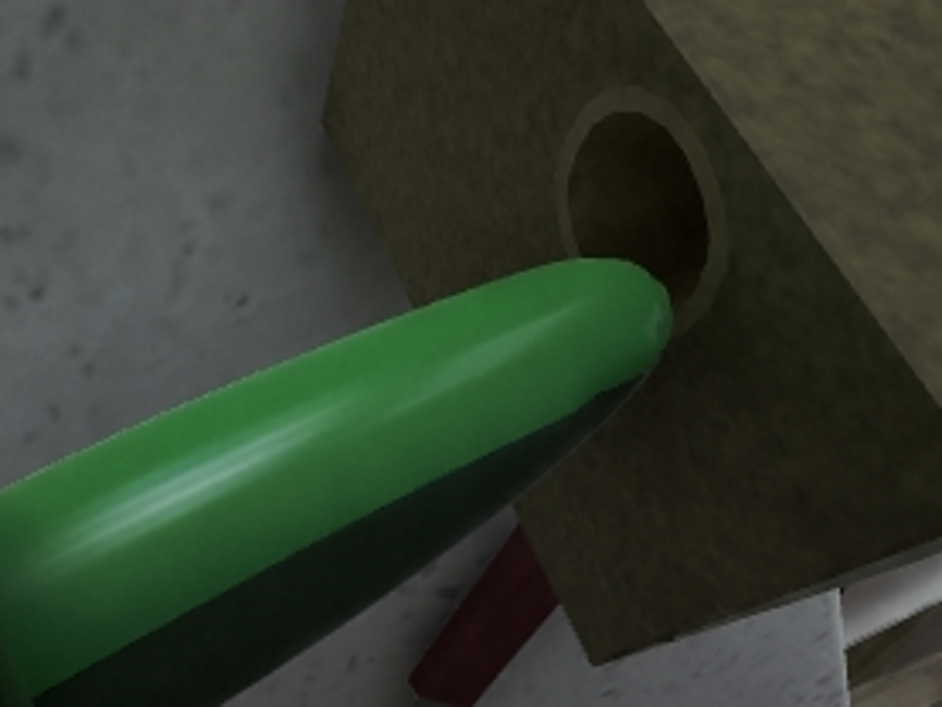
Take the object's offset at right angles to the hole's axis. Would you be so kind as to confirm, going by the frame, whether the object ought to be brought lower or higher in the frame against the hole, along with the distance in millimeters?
Higher, 5.5 mm
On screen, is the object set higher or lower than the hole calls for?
lower
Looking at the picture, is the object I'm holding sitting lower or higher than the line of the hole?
lower
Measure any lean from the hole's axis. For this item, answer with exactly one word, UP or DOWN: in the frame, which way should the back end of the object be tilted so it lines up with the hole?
UP
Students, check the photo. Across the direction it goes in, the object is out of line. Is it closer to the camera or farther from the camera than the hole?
Closer
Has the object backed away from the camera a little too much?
No
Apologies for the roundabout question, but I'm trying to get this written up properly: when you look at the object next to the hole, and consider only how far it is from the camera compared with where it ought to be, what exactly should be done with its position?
Move it farther from the camera
